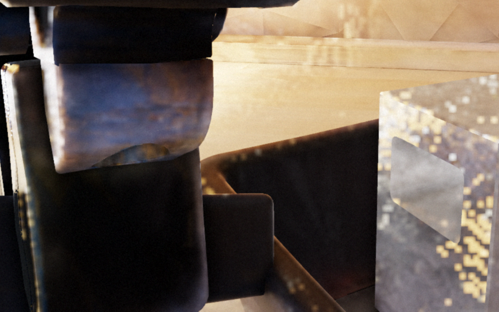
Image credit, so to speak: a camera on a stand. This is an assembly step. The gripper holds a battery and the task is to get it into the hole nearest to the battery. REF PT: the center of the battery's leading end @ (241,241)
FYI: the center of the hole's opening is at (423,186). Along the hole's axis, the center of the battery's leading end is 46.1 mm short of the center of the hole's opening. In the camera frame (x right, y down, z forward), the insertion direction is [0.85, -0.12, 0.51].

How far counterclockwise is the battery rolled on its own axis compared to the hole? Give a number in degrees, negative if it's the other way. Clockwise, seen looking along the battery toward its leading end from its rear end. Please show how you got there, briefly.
Across its leading end, its midline runs from (241,288) to (242,196)
Matched to the hole, that would run from (232,282) to (251,200)
So it's rolled about 24° counterclockwise
So: 24
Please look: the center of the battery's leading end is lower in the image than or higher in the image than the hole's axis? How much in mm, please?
1.0 mm lower
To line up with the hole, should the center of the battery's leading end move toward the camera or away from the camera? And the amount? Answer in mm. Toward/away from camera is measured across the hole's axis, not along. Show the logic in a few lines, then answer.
Leading end at (241,241), hole at (423,186)
Gap along the axis ≈ 46.1 mm
Pushed straight in, it lands at (430,188)
Its miss has a component of 6.4 px toward the camera
Scale that way ≈ 2.47 px/mm
Offset = 6.4 / 2.47 = 2.6 mm
So: 2.6 mm away
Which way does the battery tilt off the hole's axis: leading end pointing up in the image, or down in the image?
Down
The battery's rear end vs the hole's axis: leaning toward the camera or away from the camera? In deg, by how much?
13° toward
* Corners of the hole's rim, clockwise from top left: (391,133), (464,171), (459,246), (389,198)
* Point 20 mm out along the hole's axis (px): (351,206)
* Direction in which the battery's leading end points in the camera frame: [0.76, 0.12, 0.64]
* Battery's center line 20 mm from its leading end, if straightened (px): (129,273)
